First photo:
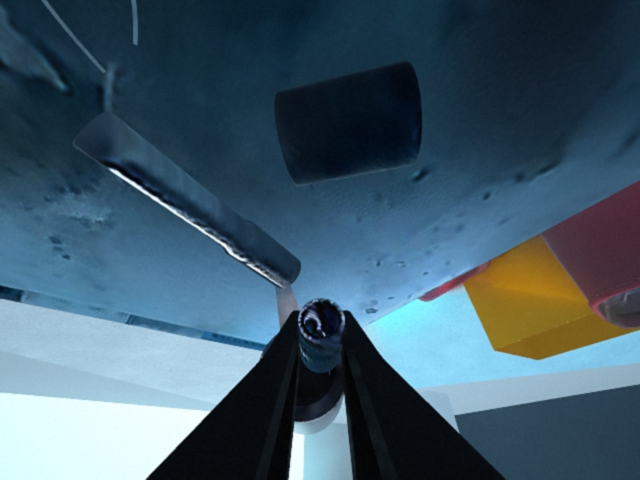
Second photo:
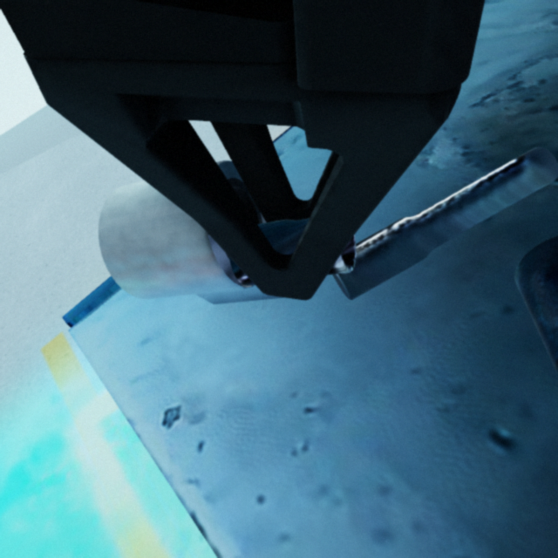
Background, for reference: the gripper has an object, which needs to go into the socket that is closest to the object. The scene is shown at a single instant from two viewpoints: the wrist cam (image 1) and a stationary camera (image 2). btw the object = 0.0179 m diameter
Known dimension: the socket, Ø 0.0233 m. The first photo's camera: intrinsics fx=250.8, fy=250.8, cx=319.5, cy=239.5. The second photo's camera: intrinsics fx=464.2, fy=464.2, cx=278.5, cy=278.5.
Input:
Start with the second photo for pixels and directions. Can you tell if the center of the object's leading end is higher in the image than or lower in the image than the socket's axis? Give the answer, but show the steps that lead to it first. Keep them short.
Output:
Leading end at (244, 256), socket at (241, 224)
Gap along the axis ≈ 0.4 mm
Pushed straight in, it lands at (243, 256)
Its miss has a component of 32.2 px toward the bottom of the picture
Scale that way ≈ 3.3 px/mm
Offset = 32.2 / 3.3 = 9.8 mm
=> Lower
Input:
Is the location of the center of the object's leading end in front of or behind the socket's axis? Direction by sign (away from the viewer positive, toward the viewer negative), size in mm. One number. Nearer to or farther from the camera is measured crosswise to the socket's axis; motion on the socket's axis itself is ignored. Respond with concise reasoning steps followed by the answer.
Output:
The second photo: leading end at (244, 256), socket at (241, 224)
The first photo: leading end at (320, 351), socket at (302, 367)
Let g be the gap along the axis, d the offset away from the second photo's camera, and s the offset downward in the second photo
s ≈ 9.8 mm
In the second photo it looks -0.8 mm out along the axis: 0.87 g + 0.49 d - 0.02 s = -0.8
In the first photo it looks 8.9 mm across the axis (right is positive): -0.62 d + 0.78 s = 8.9
Solving: g = 0.4 mm, d = -2.0 mm
=> -2.0
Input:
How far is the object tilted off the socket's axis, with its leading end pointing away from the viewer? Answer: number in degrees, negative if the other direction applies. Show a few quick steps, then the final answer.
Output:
If it were straight, the object would be seen about 60° from end-on
It's seen about 59° from end-on
Its back end leans 60 - 59 = 1° toward the viewer, so its leading end points away from the viewer
=> 1
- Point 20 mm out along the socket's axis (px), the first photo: (299, 350)
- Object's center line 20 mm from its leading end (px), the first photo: (321, 332)
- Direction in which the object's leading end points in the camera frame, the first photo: [-0.01, 0.68, 0.74]
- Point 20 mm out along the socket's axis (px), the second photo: (301, 213)
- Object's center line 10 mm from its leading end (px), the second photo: (273, 252)
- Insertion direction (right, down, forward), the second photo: [-0.89, 0.10, 0.44]
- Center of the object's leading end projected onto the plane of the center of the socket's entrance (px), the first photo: (320, 351)
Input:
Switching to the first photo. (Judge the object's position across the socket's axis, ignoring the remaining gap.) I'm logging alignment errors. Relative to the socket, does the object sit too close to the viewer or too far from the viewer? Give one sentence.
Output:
It sits too far from the viewer.
